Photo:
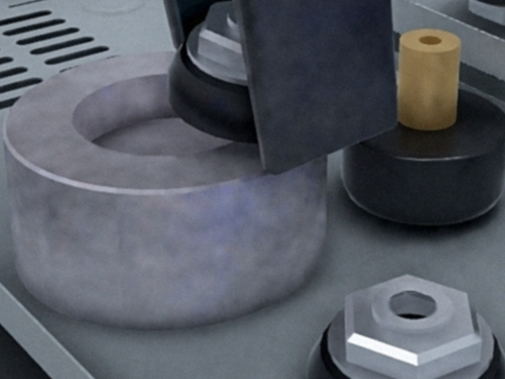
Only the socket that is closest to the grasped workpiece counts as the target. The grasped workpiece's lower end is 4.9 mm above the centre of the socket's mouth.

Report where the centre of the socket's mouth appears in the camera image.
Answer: [168, 111]
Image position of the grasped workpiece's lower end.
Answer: [257, 94]
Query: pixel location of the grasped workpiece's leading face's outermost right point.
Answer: [345, 96]
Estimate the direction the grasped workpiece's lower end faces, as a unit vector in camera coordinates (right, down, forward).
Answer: [-0.10, 0.88, 0.46]
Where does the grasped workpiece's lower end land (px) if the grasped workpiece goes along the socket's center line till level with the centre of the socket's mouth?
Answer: [257, 121]
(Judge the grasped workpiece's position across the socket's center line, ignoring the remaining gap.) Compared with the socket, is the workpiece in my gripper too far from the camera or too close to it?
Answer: It's too close to the camera.
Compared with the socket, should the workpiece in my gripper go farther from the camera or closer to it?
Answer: It should go farther from the camera.
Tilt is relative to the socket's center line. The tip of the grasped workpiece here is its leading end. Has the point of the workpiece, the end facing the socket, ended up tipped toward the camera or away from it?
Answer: Away from it
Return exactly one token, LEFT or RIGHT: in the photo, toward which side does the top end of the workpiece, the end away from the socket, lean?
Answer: RIGHT
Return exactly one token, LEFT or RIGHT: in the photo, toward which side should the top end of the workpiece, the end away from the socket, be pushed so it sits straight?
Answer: LEFT
